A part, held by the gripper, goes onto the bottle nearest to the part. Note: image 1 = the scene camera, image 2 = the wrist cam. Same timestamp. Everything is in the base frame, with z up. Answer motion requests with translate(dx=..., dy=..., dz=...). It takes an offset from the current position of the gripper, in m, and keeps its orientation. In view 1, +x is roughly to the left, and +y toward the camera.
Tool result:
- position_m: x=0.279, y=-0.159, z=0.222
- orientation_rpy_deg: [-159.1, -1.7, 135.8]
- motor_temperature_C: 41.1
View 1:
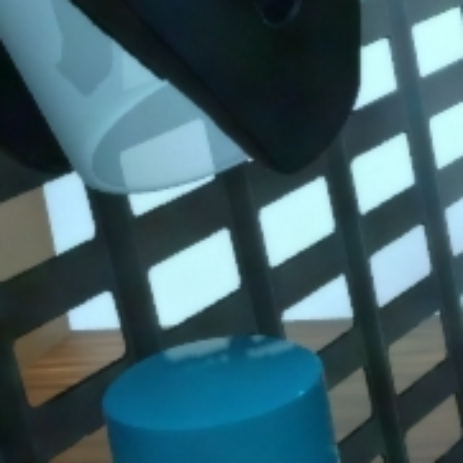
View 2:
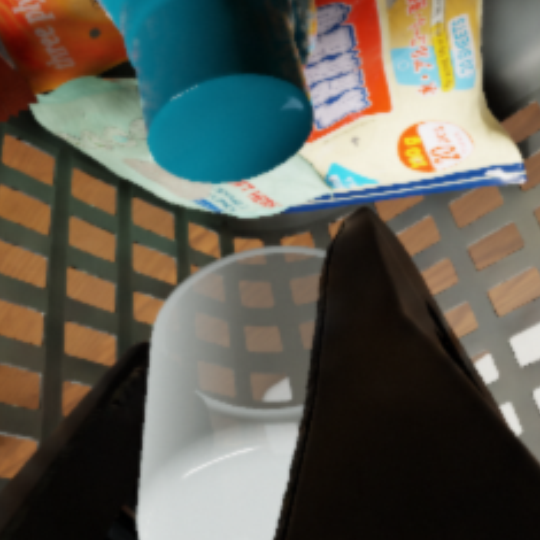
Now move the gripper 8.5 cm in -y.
translate(dx=0.000, dy=-0.085, dz=0.000)
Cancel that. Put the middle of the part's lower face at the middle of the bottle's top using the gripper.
translate(dx=0.005, dy=0.002, dz=-0.030)
